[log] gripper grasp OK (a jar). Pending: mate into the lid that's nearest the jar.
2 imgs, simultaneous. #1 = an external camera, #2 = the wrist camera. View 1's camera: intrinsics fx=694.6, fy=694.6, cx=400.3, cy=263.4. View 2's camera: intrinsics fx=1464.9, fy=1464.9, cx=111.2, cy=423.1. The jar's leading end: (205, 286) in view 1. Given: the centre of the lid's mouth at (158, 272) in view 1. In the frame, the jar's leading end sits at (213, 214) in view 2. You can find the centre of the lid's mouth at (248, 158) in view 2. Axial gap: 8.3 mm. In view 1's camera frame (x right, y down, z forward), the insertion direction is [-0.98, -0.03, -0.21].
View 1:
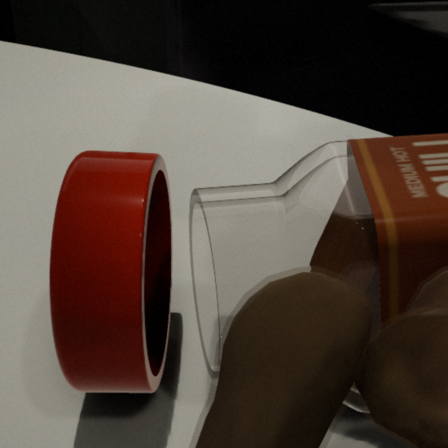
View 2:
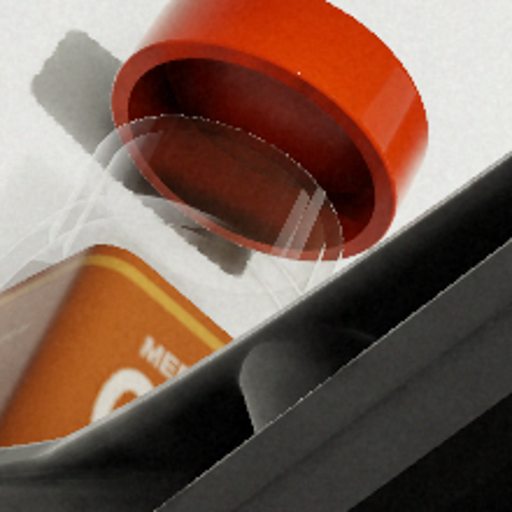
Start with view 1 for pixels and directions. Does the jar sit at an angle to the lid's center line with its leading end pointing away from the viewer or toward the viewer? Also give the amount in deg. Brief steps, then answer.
Leading end at (205, 286)
30 mm back along its center line: (357, 271)
If it were straight, that would be at (357, 289)
The difference has a component of 1.3 px toward the viewer
At about 0.76 px/mm, that's 1.3 / 0.76 = 1.7 mm
Its back end leans asin(1.7 / 30) = 3° that way, so its leading end points away from the viewer
=> 3 deg away
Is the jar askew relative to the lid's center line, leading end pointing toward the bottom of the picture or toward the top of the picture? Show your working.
Leading end at (205, 286)
30 mm back along its center line: (357, 271)
If it were straight, that would be at (357, 289)
The difference has a component of 18.3 px toward the top of the picture
At about 4.93 px/mm, that's 18.3 / 4.93 = 3.7 mm
Its back end leans asin(3.7 / 30) = 7° that way, so its leading end points toward the bottom of the picture
=> down
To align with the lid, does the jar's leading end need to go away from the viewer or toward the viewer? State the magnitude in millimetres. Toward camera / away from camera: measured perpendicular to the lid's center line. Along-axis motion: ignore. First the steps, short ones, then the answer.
View 1: leading end at (205, 286), lid at (158, 272)
View 2: leading end at (213, 214), lid at (248, 158)
Let g be the gap along the axis, d the offset away from view 1's camera, and s the offset downward in view 1
s ≈ 2.5 mm
In view 1 it looks 8.7 mm out along the axis: 0.99 g + 0.12 d = 8.7
In view 2 it looks -0.2 mm across the axis (right is positive): 0.56 d - 0.83 s = -0.2
Solving: g = 8.4 mm, d = 3.3 mm
=> 3.3 mm toward
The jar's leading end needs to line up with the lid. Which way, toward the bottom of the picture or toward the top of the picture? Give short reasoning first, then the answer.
Leading end at (205, 286), lid at (158, 272)
Gap along the axis ≈ 8.3 mm
Pushed straight in, it lands at (160, 285)
Its miss has a component of 13.0 px toward the bottom of the picture
Scale that way ≈ 5.27 px/mm
Offset = 13.0 / 5.27 = 2.5 mm
=> up
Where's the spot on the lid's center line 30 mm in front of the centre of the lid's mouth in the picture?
(318, 276)
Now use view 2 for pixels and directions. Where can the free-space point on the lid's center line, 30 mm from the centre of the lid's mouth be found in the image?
(152, 321)
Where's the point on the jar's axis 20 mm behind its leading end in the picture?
(163, 320)
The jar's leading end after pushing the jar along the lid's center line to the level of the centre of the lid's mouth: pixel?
(239, 172)
